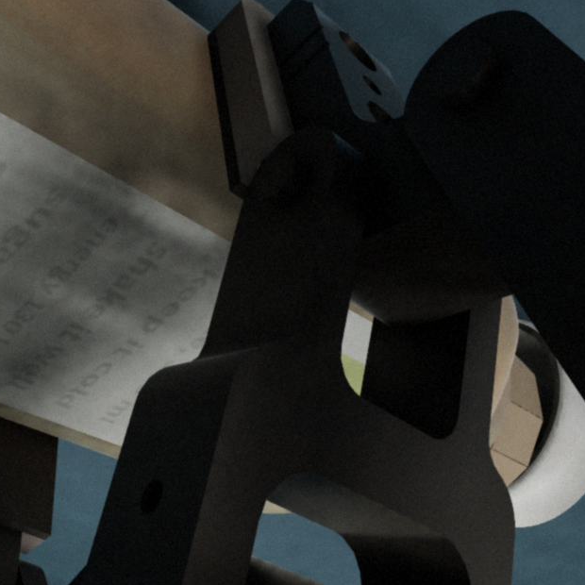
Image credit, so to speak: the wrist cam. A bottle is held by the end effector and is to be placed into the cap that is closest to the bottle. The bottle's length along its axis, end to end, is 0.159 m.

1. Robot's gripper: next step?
Tilt the bottle's tail end 11° farther from the camera, pivoting on its leading end. Shift the bottle 4.2 mm up in the image and 3.0 mm farther from the camera. Then push it straight in.
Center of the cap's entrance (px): (479, 408)
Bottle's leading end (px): (460, 421)
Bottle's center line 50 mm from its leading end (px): (291, 332)
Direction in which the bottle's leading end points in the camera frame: [0.74, 0.41, 0.53]
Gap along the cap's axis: 5.4 mm
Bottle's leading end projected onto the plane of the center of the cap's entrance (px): (479, 431)
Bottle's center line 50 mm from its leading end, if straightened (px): (263, 321)
